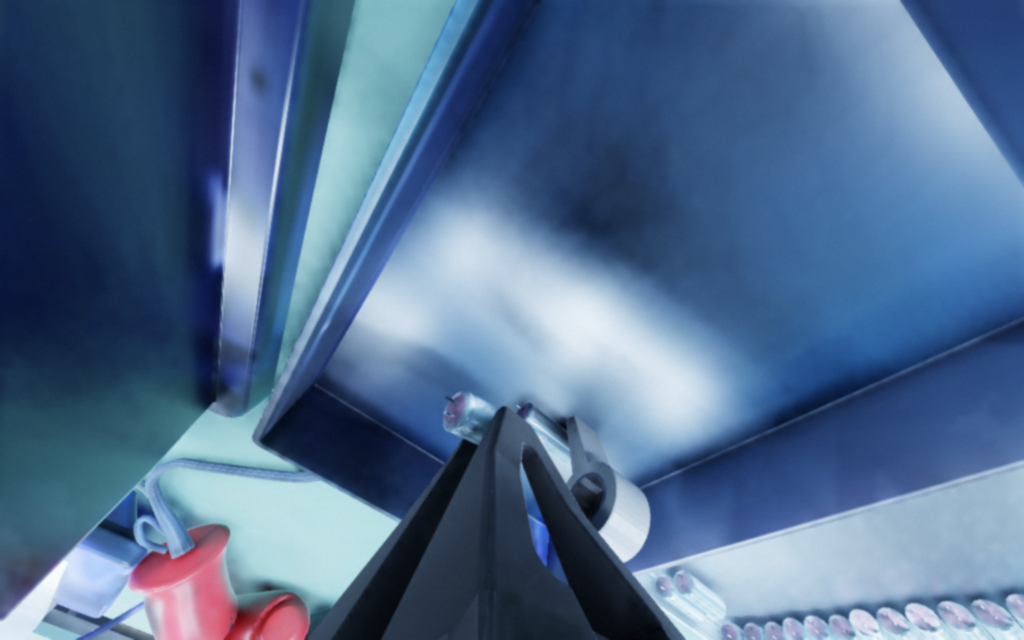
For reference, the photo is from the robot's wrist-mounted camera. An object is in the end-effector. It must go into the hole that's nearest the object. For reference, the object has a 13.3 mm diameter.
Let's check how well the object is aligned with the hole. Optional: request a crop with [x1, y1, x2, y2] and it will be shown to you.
[410, 330, 660, 580]
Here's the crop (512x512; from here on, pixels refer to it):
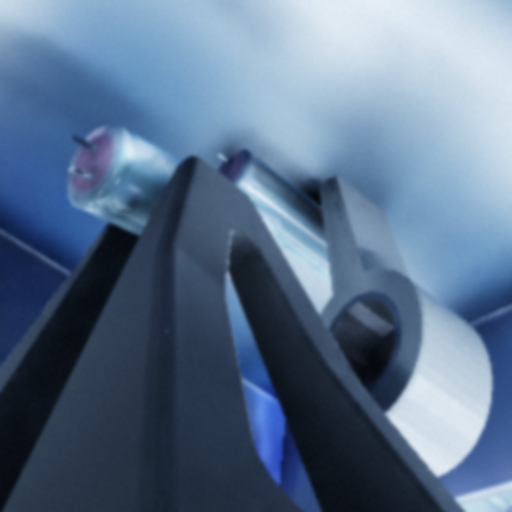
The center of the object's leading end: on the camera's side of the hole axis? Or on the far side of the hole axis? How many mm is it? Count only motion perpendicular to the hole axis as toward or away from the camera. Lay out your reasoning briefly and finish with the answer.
Leading end at (257,247), hole at (360,343)
Gap along the axis ≈ 23.7 mm
Pushed straight in, it lands at (348,312)
Its miss has a component of 25.1 px away from the camera
Scale that way ≈ 3.65 px/mm
Offset = 25.1 / 3.65 = 6.9 mm
So: far side, 6.9 mm
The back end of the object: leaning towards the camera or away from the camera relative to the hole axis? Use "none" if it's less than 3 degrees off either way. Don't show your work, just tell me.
towards
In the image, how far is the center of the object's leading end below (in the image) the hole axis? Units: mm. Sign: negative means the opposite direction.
-3.4
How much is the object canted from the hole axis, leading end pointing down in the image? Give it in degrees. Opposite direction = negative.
-6
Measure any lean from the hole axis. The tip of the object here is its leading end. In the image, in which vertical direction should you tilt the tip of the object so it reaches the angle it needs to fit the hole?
Down
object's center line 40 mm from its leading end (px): (94,163)
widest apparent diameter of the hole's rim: 98 px
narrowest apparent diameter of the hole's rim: 63 px
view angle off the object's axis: 43 degrees
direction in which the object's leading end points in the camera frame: [0.66, 0.53, 0.53]
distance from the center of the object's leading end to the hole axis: 7.7 mm
